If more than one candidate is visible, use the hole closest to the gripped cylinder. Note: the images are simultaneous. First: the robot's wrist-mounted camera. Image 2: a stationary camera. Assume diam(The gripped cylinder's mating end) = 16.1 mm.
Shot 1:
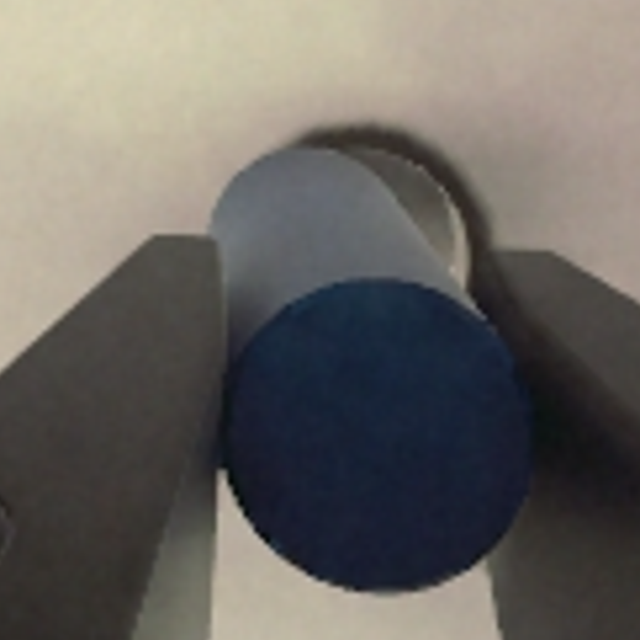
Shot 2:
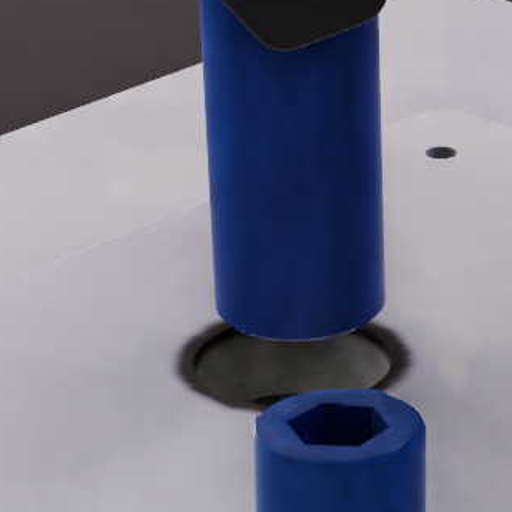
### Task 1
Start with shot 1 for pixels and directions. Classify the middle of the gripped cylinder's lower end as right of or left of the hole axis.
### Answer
Left
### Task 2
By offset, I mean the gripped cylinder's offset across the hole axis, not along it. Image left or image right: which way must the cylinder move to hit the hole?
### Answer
Image right
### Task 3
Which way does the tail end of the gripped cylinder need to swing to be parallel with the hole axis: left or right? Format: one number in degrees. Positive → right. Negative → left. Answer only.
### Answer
0
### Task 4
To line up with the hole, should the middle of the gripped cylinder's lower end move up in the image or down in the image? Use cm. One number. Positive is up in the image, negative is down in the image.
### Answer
-0.16
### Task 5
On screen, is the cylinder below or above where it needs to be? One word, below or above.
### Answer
above
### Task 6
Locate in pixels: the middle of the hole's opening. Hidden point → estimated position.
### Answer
(355, 263)
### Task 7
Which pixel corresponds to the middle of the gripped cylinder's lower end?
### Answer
(307, 250)
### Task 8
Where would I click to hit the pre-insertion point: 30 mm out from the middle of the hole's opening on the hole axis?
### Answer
(406, 357)
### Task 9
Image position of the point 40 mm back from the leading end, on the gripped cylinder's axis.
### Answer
(362, 390)
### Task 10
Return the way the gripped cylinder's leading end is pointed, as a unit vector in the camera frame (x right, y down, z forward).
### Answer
[0.03, -0.04, 1.00]
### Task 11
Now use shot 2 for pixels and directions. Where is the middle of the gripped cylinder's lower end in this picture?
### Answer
(300, 306)
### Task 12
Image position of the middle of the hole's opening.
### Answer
(292, 359)
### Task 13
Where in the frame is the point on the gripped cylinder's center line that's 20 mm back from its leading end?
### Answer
(292, 105)
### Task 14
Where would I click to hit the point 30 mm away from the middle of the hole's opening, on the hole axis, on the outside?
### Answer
(282, 52)
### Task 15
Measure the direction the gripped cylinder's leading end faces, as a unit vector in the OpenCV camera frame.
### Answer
[0.05, 0.88, 0.47]
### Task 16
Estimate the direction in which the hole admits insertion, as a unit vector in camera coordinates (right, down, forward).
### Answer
[0.05, 0.88, 0.47]
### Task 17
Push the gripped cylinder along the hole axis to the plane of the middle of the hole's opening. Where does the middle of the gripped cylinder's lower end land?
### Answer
(301, 339)
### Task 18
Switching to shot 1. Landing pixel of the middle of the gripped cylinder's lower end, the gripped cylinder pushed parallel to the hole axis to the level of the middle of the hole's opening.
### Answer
(304, 242)
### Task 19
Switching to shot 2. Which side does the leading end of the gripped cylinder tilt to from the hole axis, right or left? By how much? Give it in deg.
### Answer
0°
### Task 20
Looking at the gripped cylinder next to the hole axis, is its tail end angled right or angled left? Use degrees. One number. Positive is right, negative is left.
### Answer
0
